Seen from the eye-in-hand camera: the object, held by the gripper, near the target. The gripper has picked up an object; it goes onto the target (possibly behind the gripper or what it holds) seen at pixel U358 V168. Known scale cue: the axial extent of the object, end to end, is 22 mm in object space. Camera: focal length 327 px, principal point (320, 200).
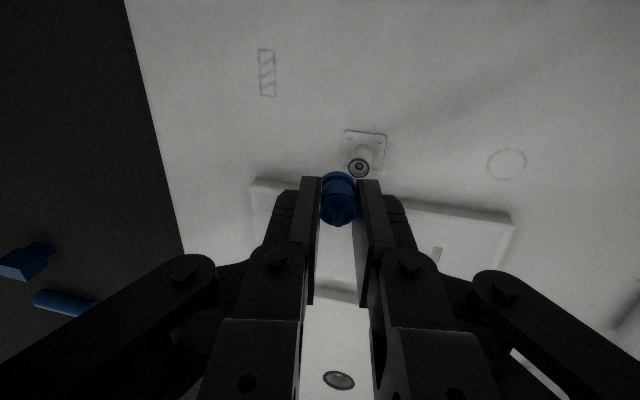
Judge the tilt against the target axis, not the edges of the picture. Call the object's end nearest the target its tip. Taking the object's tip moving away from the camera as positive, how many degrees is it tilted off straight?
3°
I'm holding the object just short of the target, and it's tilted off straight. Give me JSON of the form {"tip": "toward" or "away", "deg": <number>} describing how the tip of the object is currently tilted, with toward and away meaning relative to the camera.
{"tip": "away", "deg": 3}
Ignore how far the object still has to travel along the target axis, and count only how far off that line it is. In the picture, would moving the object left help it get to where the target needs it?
No
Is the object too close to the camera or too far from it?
Too far
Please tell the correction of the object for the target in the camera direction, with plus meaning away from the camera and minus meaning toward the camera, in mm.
-5.4 mm
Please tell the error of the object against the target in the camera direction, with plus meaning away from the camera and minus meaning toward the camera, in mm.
+5.4 mm
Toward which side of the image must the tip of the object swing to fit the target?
Right
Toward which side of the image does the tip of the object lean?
Left
